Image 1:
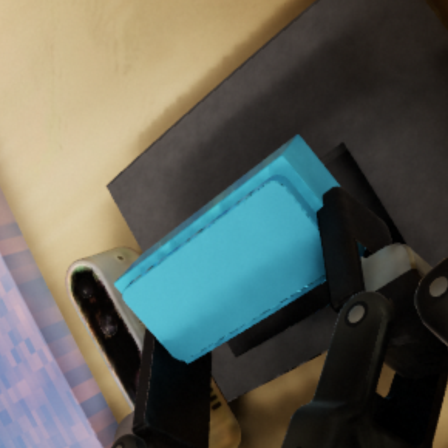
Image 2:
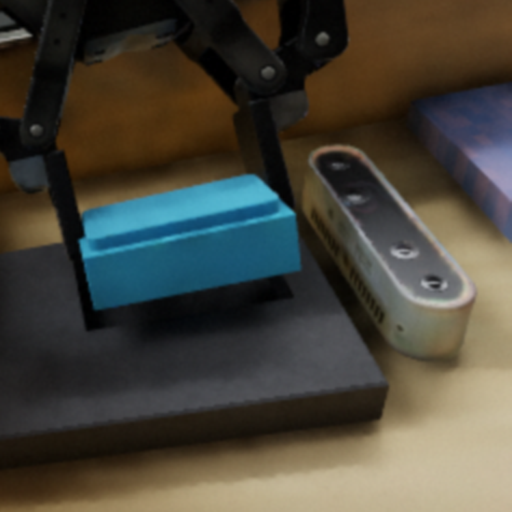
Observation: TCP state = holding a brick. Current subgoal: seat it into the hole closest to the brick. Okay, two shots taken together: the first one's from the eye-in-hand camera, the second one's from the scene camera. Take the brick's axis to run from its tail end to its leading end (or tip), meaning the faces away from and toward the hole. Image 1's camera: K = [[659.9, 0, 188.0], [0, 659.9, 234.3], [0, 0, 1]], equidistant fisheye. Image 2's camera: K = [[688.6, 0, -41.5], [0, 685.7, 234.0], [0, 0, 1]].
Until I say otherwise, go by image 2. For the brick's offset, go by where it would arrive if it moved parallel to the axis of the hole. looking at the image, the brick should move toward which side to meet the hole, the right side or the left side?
the left side

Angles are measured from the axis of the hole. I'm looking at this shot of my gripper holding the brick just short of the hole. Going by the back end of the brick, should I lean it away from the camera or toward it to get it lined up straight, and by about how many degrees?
Toward the camera, 18°

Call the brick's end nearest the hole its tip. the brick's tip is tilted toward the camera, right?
yes

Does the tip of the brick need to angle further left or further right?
Further left

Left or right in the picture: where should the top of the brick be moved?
Right

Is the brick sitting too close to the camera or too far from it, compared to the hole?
Too close

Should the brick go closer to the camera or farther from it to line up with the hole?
Farther
